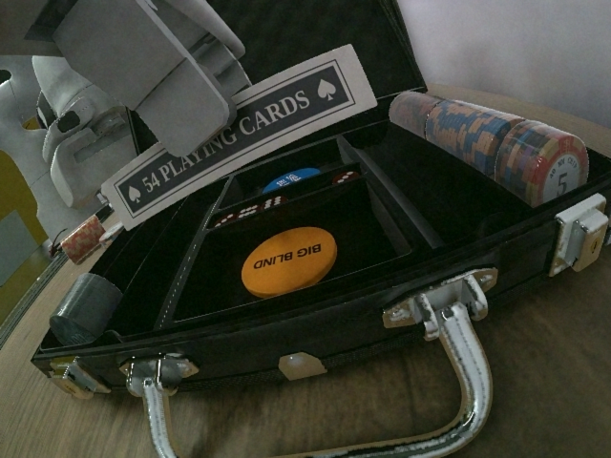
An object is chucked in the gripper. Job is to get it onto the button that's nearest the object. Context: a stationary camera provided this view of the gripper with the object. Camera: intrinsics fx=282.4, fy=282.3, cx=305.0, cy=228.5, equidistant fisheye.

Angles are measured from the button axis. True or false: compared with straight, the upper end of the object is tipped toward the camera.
False

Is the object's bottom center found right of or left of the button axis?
Right

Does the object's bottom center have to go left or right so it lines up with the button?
Left

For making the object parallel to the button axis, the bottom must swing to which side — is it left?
Yes

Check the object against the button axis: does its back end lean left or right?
Left

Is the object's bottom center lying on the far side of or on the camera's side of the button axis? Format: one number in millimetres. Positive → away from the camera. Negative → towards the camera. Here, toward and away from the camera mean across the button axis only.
-5

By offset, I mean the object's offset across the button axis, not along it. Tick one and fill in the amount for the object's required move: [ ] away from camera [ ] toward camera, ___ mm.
Away from camera, 5 mm

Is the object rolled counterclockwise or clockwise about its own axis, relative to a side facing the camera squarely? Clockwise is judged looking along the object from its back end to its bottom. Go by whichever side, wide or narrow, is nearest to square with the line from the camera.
Clockwise

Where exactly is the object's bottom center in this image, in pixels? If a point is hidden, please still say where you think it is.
[251, 154]

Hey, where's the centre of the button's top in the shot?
[286, 255]

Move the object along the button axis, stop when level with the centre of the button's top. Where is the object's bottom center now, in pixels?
[297, 256]

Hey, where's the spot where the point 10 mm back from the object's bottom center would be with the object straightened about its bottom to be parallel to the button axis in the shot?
[240, 131]
